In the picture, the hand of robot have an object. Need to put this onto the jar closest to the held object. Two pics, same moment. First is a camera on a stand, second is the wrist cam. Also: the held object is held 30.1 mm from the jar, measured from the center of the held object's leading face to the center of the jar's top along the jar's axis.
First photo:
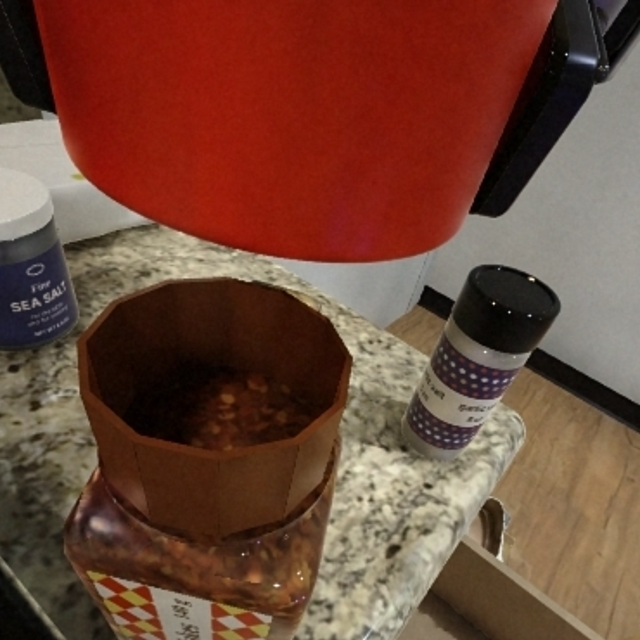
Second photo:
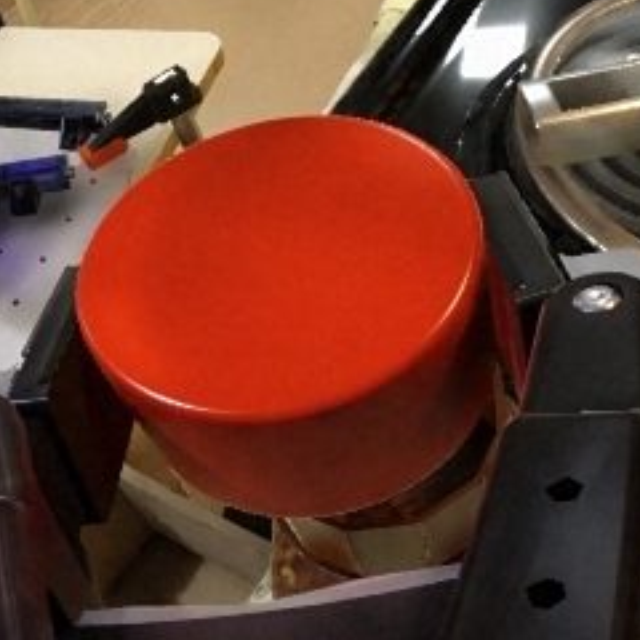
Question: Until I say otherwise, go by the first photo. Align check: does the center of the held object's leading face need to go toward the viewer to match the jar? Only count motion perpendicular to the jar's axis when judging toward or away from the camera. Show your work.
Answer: The first photo: leading end at (279, 168), jar at (223, 350)
The second photo: leading end at (314, 363), jar at (376, 412)
Let g be the gap along the axis, d the offset away from the first photo's camera, and s the offset to the right in the first photo
s ≈ 7.4 mm
In the first photo it looks 26.6 mm out along the axis: 0.76 g + 0.65 d - 0.04 s = 26.6
In the second photo it looks 9.9 mm out along the axis: 0.52 g - 0.85 d - 0.05 s = 9.9
Solving: g = 30.0 mm, d = 6.3 mm
Final answer: Yes
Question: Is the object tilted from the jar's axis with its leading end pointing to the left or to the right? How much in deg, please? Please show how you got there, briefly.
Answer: Leading end at (279, 168)
10 mm back along its center line: (288, 85)
If it were straight, that would be at (287, 85)
The difference has a component of 1.0 px to the right
At about 7.87 px/mm, that's 1.0 / 7.87 = 0.1 mm
Its back end leans asin(0.1 / 10) = 1° that way, so its leading end points to the left
Final answer: 1 deg left
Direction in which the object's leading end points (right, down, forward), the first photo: [-0.20, 0.66, 0.73]
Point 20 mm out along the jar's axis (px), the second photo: (359, 354)
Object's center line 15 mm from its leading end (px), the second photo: (292, 306)
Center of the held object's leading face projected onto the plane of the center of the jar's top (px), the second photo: (346, 452)
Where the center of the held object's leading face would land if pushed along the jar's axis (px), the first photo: (264, 332)
